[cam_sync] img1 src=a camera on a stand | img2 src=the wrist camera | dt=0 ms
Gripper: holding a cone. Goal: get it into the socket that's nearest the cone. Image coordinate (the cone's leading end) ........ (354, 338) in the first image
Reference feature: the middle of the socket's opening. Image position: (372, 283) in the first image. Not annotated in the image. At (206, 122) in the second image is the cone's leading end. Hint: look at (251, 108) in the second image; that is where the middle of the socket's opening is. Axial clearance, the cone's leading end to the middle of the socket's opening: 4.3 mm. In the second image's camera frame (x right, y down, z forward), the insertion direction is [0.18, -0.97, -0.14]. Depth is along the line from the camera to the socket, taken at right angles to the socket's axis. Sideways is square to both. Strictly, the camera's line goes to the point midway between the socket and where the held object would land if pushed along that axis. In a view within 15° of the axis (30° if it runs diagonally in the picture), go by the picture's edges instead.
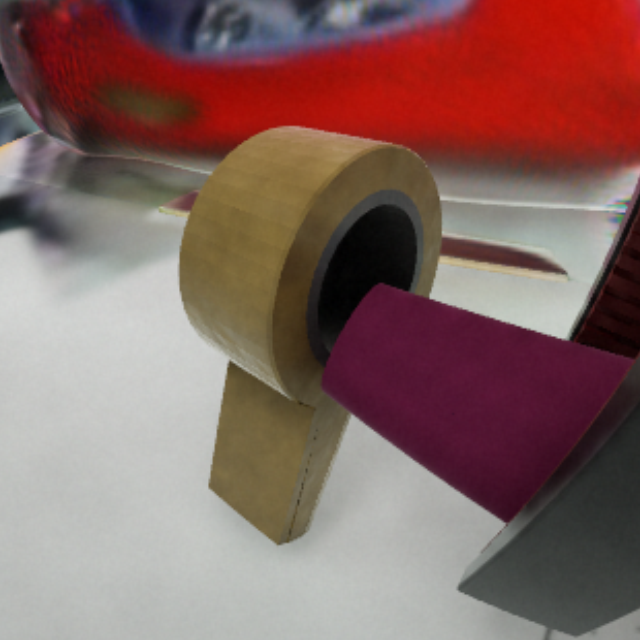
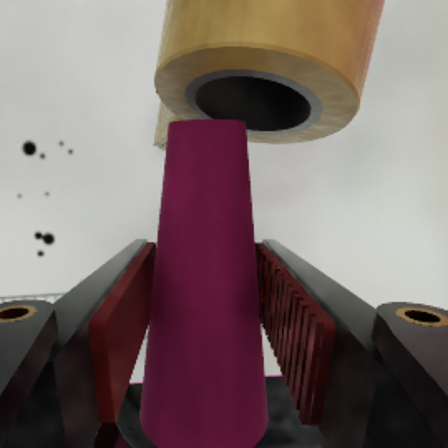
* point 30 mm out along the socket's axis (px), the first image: (520, 338)
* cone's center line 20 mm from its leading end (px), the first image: (457, 390)
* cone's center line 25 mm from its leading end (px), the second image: (206, 214)
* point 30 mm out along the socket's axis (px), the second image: (229, 221)
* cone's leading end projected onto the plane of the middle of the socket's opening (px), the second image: (209, 106)
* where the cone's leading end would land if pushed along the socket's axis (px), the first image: (335, 329)
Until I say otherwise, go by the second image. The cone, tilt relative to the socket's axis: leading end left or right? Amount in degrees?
10.3° left
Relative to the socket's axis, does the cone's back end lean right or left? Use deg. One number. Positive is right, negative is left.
10.3
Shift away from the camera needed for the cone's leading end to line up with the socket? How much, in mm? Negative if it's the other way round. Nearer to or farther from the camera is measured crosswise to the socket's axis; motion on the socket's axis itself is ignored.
-3.7
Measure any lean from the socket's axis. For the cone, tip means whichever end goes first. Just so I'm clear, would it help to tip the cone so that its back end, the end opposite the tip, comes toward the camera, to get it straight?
Yes
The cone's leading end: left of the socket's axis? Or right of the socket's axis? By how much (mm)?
11.2 mm left
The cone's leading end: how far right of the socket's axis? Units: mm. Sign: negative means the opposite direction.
-11.2
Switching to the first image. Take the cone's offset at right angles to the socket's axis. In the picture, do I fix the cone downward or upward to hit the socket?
Fix it upward in the picture.
